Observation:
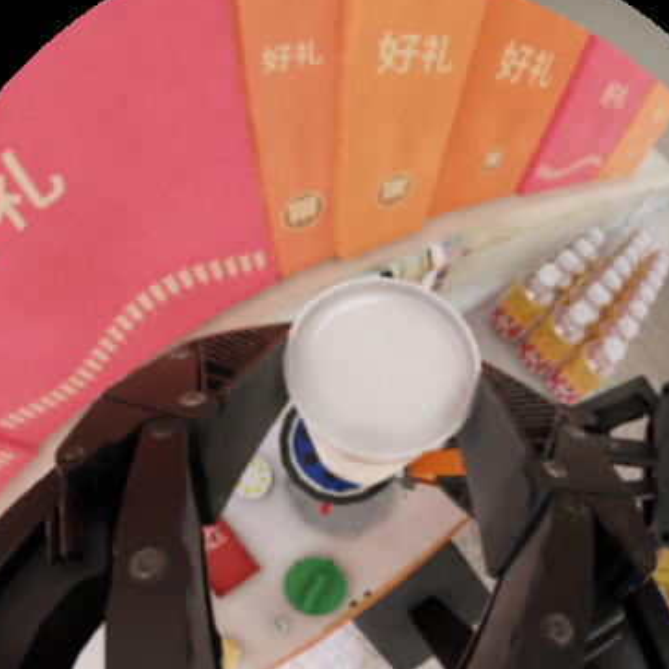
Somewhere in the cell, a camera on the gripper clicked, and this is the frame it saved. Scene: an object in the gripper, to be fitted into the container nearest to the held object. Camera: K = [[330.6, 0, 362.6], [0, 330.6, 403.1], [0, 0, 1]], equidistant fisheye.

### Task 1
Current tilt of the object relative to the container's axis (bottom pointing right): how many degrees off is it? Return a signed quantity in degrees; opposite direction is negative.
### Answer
0
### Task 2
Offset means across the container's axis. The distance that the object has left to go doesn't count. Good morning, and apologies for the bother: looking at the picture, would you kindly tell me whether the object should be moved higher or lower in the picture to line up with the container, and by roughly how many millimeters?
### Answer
Lower, by 3.9 mm
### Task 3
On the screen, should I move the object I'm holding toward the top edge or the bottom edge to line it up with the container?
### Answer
bottom
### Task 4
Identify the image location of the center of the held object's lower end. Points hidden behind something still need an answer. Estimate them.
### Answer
(363, 433)
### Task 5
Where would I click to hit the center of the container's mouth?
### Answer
(341, 441)
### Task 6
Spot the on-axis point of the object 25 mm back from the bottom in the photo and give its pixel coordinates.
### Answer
(366, 423)
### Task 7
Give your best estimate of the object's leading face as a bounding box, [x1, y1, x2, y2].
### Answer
[313, 386, 412, 483]
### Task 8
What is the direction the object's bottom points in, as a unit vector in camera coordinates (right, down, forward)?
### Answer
[-0.06, 0.31, 0.95]
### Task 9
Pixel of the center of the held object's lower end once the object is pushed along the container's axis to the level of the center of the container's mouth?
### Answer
(362, 435)
